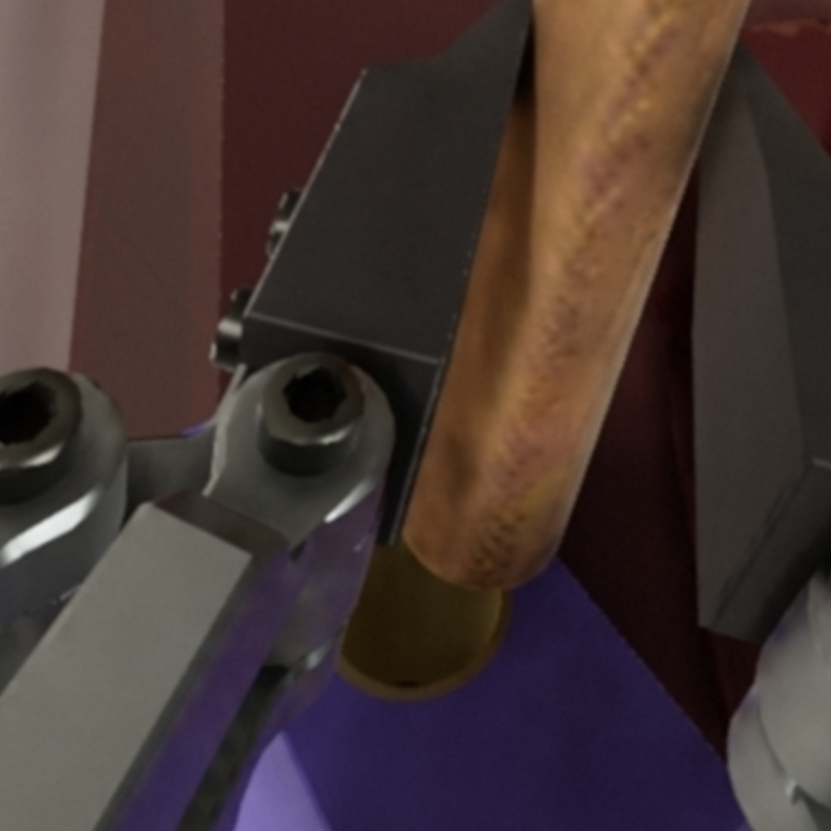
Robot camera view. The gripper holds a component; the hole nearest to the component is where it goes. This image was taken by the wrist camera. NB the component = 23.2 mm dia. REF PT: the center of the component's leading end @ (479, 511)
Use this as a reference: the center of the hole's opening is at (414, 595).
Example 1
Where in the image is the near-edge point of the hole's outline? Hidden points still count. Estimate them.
(403, 687)
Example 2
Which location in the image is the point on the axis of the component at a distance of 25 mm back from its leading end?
(523, 370)
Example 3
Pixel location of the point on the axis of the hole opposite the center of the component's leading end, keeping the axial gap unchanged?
(423, 498)
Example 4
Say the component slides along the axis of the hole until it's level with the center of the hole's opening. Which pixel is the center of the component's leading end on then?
(469, 607)
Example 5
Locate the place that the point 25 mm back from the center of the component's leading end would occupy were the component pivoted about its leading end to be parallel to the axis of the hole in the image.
(495, 363)
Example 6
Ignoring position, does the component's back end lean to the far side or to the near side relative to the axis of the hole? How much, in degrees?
1° to the near side
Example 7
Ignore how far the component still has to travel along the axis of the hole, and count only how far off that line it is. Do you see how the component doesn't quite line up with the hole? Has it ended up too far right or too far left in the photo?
It's ended up too far right.
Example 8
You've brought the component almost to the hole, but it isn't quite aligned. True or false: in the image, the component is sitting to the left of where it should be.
False
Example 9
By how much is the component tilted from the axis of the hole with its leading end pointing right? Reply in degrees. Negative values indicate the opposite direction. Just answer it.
-8
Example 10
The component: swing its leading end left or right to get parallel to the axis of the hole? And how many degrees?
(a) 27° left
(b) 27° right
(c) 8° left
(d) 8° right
d
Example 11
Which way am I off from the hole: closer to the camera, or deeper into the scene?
Closer to the camera.
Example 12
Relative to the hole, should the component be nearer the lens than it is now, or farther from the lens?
Farther
